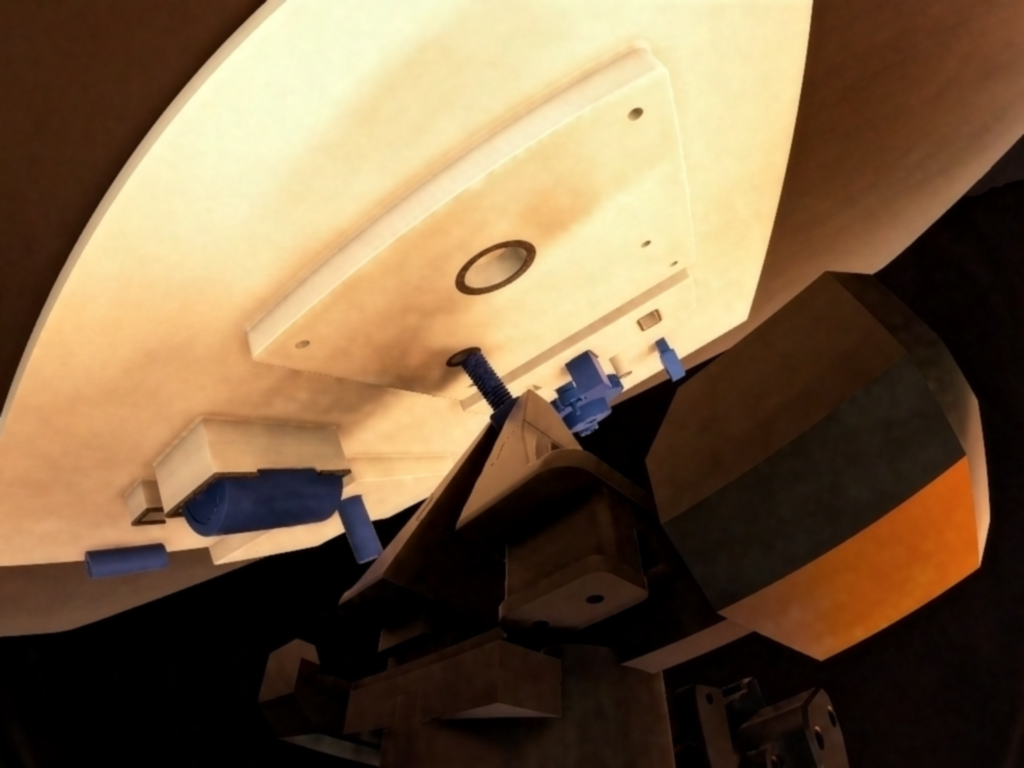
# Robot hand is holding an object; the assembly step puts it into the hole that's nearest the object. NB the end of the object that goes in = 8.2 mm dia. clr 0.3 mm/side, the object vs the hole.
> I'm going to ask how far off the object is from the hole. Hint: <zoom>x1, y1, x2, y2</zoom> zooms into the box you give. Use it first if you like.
<zoom>390, 340, 510, 460</zoom>
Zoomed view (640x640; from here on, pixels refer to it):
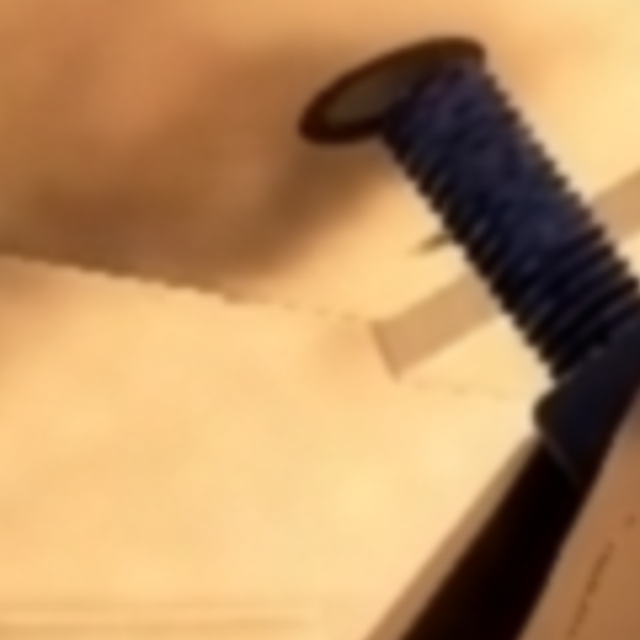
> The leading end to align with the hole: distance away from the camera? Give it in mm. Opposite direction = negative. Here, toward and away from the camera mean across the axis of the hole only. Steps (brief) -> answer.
Leading end at x=428, y=93, hole at x=392, y=92
Gap along the axis ≈ 1.8 mm
Pushed straight in, it lands at x=416, y=69
Its miss has a component of 11.6 px towards the camera
Scale that way ≈ 5.87 px/mm
Offset = 11.6 / 5.87 = 2.0 mm
So: +2.0
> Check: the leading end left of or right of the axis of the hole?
Right
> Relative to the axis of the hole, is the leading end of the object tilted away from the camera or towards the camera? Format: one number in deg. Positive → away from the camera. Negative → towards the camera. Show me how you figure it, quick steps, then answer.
If it were straight, the object would be seen about 69° from end-on
It's seen about 75° from end-on
Its tail end leans 75 - 69 = 6° away from the camera, so its leading end points towards the camera
So: -6
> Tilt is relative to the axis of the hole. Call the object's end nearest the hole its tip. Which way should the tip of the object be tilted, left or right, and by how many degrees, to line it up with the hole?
Right, 10 degrees
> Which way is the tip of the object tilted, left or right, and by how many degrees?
Left, 10 degrees
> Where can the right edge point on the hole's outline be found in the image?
x=457, y=63
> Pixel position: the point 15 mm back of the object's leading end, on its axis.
x=566, y=291
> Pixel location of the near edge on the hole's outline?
x=381, y=68
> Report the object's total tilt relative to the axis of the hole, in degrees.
12
